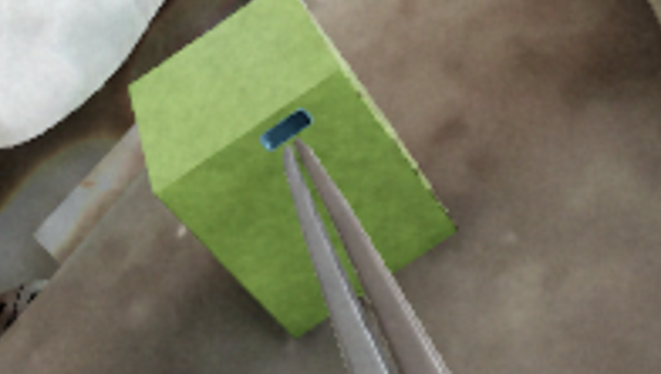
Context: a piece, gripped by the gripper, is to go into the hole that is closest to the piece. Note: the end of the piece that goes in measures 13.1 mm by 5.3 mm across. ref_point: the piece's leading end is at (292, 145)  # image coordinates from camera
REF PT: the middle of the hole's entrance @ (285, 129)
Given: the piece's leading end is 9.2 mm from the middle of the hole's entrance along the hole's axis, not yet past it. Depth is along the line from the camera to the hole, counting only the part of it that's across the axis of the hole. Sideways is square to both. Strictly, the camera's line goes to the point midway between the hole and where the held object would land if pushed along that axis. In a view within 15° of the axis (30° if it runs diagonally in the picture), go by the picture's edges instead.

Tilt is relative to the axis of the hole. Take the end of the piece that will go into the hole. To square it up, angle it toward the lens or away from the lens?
Away from the lens
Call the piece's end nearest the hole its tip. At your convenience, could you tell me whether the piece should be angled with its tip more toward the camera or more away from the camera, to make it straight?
Away
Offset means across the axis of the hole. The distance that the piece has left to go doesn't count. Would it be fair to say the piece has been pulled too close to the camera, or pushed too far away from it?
pulled
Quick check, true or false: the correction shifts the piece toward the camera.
False
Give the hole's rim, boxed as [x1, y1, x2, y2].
[258, 108, 312, 151]
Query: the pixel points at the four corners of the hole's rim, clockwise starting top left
(258, 137), (301, 108), (312, 122), (270, 151)
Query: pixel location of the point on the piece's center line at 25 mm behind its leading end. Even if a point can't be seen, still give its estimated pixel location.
(324, 215)
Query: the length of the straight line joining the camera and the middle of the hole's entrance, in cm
25.3 cm
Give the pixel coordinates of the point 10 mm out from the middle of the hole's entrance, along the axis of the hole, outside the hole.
(296, 152)
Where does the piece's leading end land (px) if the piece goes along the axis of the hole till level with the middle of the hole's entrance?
(282, 124)
